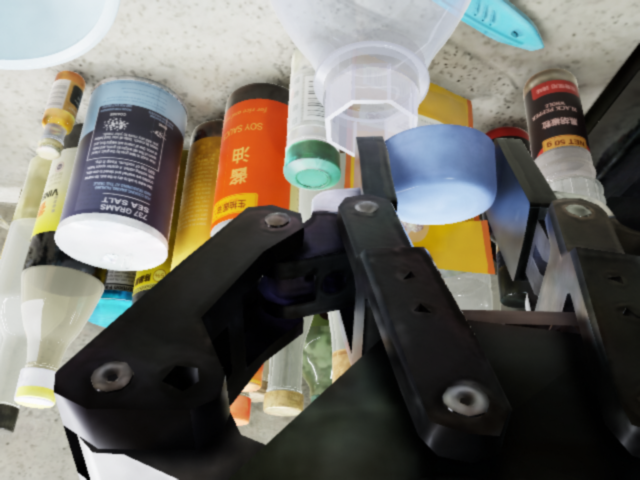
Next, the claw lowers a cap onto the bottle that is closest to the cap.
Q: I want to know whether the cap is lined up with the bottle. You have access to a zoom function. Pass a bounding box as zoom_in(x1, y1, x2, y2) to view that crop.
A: zoom_in(220, 0, 610, 390)
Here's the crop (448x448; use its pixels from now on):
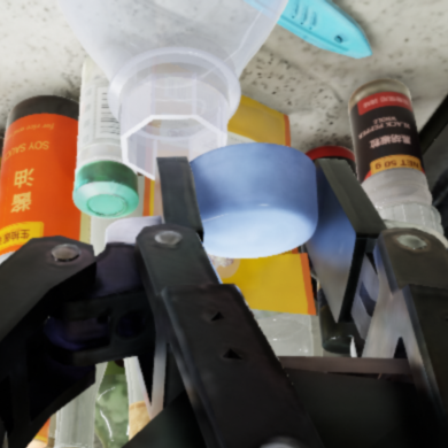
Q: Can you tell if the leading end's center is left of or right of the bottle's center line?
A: Right
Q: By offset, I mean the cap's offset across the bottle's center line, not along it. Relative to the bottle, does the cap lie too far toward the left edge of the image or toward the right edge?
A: It lies too far toward the right edge.
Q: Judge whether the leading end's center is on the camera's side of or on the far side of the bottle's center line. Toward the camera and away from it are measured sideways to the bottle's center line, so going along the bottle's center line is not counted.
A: Far side
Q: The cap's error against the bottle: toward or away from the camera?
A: Away
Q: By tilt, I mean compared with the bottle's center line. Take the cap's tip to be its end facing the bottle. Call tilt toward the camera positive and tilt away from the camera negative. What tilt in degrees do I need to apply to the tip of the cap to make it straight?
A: -7°
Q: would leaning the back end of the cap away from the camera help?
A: no
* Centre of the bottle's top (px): [173, 149]
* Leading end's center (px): [246, 177]
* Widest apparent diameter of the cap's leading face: 137 px
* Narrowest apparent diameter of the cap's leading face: 65 px
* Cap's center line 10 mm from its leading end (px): [248, 215]
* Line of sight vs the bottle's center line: 52°
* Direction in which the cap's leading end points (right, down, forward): [0.01, -0.93, 0.36]
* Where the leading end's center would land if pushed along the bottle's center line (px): [245, 158]
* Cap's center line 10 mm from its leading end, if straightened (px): [248, 212]
